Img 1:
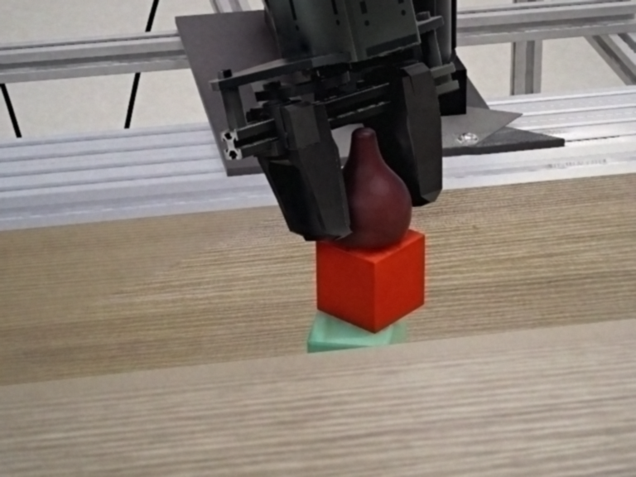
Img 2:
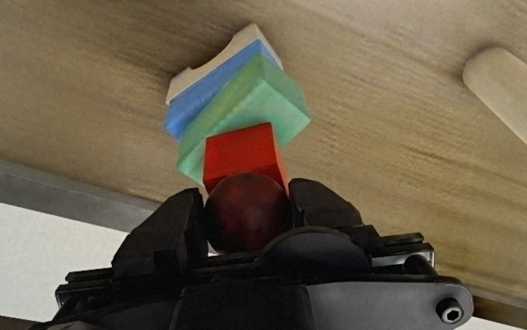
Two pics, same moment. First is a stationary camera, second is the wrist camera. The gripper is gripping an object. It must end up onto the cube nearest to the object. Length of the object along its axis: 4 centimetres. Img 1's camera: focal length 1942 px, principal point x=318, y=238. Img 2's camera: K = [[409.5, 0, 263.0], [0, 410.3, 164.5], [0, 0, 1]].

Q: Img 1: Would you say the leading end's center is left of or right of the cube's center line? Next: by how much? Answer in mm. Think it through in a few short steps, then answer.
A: Leading end at x=368, y=233, cube at x=369, y=236
Gap along the axis ≈ 1.6 mm
Pushed straight on, it lands at x=368, y=237
Its miss has a component of 1.6 px left
Scale that way ≈ 2.78 px/mm
Offset = 1.6 / 2.78 = 0.6 mm
=> 0.6 mm left
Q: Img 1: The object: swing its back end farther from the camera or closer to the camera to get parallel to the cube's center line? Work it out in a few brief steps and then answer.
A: Leading end at x=368, y=233
30 mm back along its center line: x=364, y=154
If it were straight, that would be at x=367, y=156
The difference has a component of 2.1 px farther from the camera
At about 1.14 px/mm, that's 2.1 / 1.14 = 1.8 mm
Its back end leans asin(1.8 / 30) = 3° that way, so its leading end points closer to the camera
=> closer
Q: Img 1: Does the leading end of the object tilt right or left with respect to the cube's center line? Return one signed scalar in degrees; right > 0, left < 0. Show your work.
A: Leading end at x=368, y=233
30 mm back along its center line: x=364, y=154
If it were straight, that would be at x=367, y=156
The difference has a component of 3.0 px left
At about 2.84 px/mm, that's 3.0 / 2.84 = 1.1 mm
Its back end leans asin(1.1 / 30) = 2° that way, so its leading end points right
=> 2
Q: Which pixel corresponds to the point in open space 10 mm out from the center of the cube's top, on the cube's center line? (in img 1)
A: x=369, y=211
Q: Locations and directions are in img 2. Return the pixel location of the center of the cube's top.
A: x=248, y=199
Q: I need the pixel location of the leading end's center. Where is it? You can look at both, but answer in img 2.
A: x=247, y=202
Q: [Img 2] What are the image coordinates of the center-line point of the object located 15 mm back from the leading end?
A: x=248, y=228
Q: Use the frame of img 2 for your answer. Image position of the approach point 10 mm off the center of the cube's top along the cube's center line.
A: x=249, y=218
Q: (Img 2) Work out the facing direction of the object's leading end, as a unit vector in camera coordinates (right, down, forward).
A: [-0.07, -0.55, 0.83]
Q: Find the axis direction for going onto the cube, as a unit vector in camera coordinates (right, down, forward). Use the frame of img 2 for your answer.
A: [-0.06, -0.60, 0.79]
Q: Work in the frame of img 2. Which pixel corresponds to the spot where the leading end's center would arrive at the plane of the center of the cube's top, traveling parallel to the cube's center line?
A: x=247, y=199
